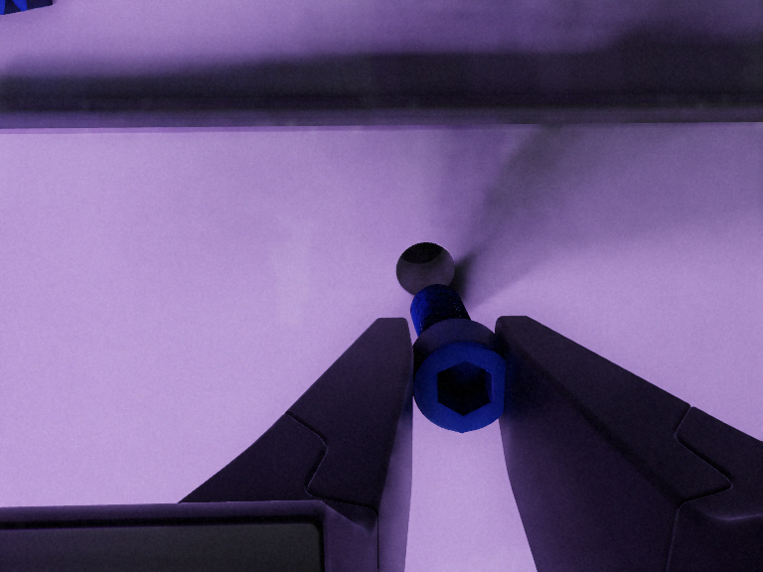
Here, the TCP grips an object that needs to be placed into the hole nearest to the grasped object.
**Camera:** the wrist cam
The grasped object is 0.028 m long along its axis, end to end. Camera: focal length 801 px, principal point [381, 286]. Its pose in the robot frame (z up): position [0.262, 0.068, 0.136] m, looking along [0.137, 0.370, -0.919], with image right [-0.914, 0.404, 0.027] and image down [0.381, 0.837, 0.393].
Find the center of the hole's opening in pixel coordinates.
[425, 270]

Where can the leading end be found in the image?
[436, 307]

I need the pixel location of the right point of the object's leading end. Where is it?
[462, 302]

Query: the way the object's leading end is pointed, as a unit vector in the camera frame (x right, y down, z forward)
[-0.02, -0.33, 0.94]

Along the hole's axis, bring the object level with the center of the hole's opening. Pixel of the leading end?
[435, 304]

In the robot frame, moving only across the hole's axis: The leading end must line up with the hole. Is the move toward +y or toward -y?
-y

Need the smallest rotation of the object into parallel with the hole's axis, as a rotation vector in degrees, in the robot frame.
[-4, 1, 0]

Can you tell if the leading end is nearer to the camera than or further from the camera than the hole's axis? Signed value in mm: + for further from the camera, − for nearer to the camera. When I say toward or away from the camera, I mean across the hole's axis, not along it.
6.1

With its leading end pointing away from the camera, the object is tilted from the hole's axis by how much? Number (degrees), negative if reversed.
3.6

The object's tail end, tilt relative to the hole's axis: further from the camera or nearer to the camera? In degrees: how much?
Nearer, 3.6 deg

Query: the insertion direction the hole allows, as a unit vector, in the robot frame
[0.00, 0.00, -1.00]

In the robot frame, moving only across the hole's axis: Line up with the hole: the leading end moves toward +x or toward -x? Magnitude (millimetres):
-x, 0.8 mm
